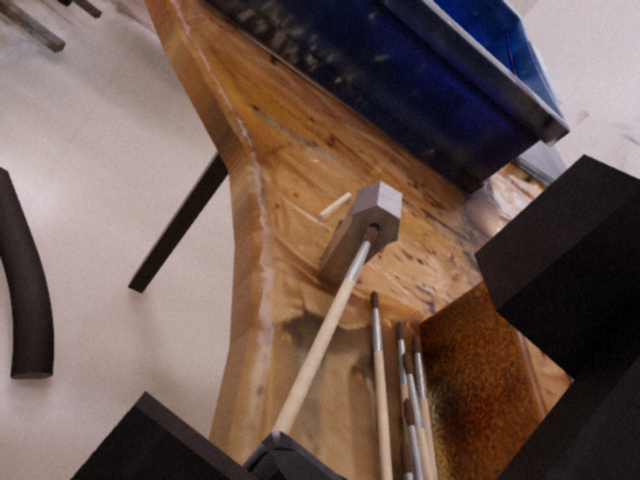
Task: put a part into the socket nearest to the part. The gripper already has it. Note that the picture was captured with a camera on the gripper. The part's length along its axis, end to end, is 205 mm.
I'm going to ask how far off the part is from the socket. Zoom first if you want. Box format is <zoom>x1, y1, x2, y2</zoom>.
<zoom>310, 180, 410, 280</zoom>
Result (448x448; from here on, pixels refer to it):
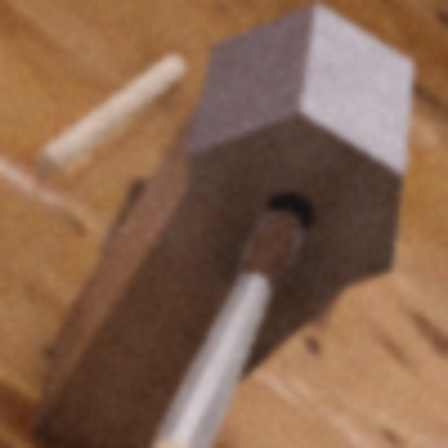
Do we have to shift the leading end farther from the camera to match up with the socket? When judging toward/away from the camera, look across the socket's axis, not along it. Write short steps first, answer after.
Leading end at (289, 210), socket at (290, 213)
Gap along the axis ≈ 2.7 mm
Pushed straight in, it lands at (291, 198)
Its miss has a component of 14.5 px closer to the camera
Scale that way ≈ 6.06 px/mm
Offset = 14.5 / 6.06 = 2.4 mm
Final answer: Yes
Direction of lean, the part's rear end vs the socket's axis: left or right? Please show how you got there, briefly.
Leading end at (289, 210)
30 mm back along its center line: (229, 341)
If it were straight, that would be at (267, 349)
The difference has a component of 39.1 px left
At about 8.16 px/mm, that's 39.1 / 8.16 = 4.8 mm
Its rear end leans asin(4.8 / 30) = 9° that way, so its leading end points right
Final answer: Left
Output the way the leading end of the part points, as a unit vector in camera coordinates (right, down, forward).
[0.33, -0.56, 0.76]
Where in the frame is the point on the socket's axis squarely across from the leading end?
(289, 224)
